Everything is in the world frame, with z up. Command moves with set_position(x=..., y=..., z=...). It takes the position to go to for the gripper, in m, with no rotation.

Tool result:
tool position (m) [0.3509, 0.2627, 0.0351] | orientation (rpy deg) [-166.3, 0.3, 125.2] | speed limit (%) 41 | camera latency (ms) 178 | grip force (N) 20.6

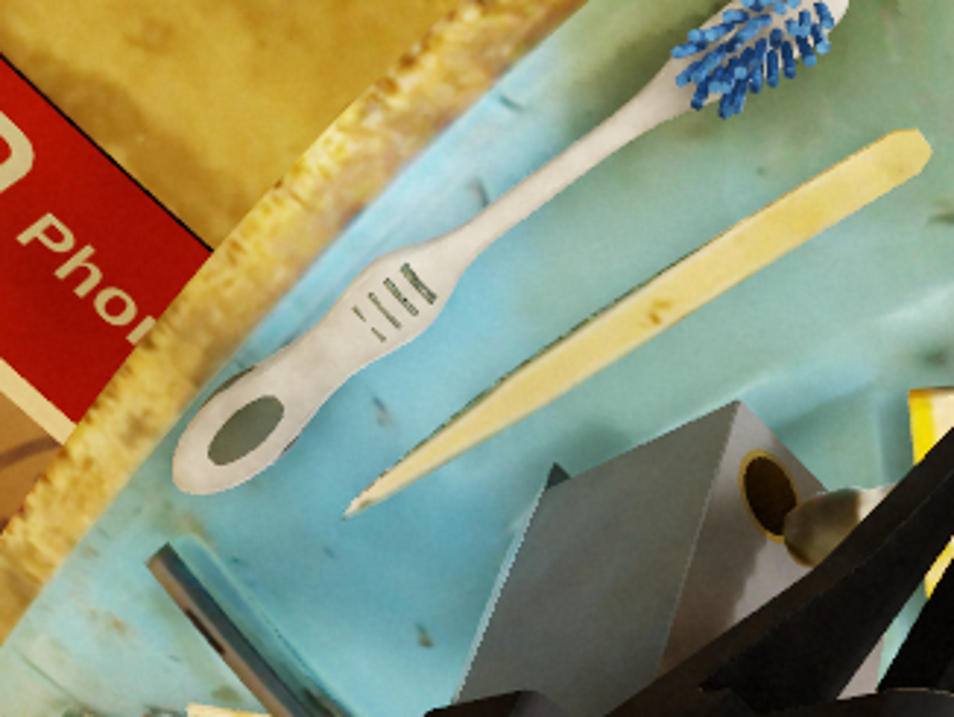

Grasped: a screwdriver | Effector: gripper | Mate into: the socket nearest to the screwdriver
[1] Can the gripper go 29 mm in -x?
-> set_position(x=0.3219, y=0.2627, z=0.0351)
